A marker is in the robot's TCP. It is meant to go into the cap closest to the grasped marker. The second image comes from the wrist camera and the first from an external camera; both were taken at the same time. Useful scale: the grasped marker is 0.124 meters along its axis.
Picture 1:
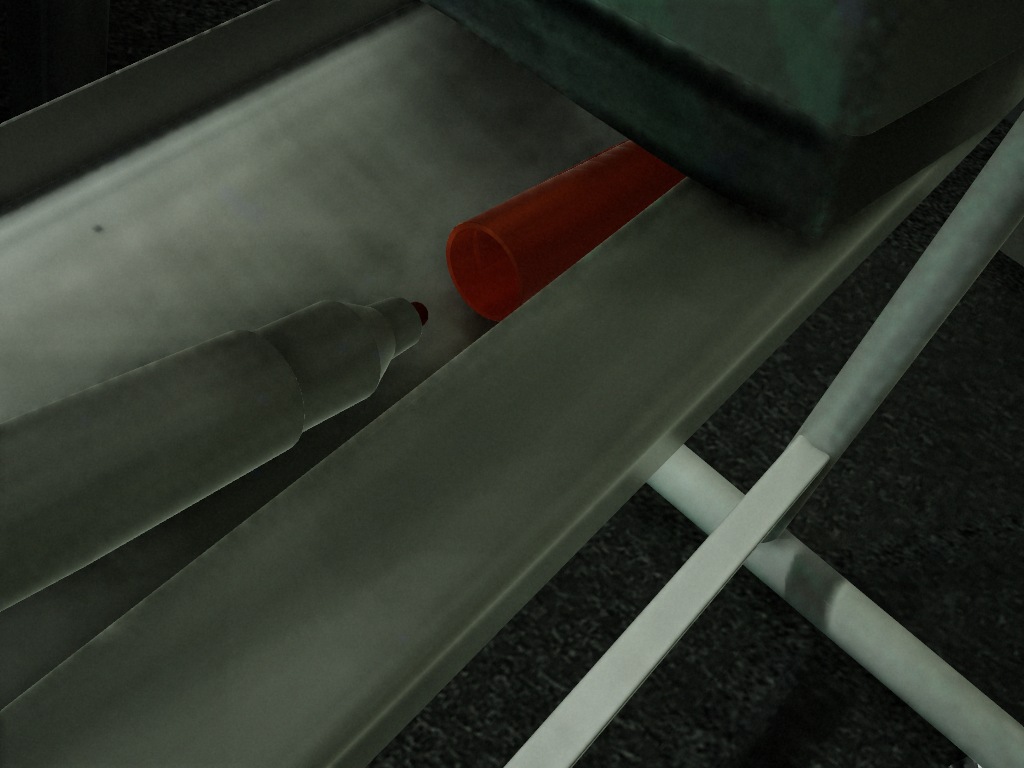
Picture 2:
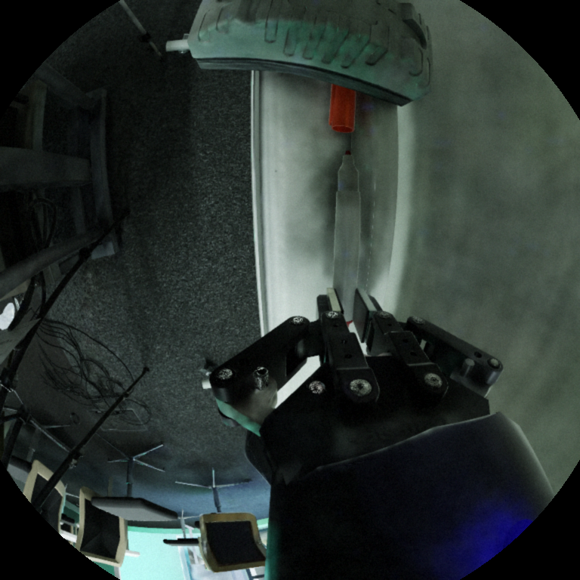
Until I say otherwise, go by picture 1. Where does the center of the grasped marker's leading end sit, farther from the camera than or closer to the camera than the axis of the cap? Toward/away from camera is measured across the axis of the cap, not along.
Closer
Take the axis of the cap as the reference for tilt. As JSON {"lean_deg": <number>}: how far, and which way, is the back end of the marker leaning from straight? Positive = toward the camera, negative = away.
{"lean_deg": 8}
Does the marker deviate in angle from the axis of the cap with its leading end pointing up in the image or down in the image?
Down
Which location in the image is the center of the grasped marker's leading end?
(423, 311)
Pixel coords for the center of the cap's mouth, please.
(483, 272)
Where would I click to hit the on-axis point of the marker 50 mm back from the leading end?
(123, 455)
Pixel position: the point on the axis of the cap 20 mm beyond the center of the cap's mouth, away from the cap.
(384, 327)
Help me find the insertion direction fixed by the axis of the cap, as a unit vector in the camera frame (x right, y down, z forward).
[0.68, -0.43, 0.59]
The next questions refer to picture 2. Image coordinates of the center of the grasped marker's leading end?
(348, 150)
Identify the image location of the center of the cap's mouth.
(342, 129)
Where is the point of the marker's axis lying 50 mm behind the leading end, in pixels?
(347, 221)
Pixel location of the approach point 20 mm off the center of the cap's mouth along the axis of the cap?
(340, 155)
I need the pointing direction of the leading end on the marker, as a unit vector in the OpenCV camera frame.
[0.01, -0.97, -0.26]
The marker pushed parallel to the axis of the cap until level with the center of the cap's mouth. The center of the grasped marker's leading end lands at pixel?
(349, 129)
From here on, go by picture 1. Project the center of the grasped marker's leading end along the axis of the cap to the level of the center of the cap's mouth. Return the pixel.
(505, 265)
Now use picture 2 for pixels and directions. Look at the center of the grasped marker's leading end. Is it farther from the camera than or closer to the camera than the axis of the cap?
Closer
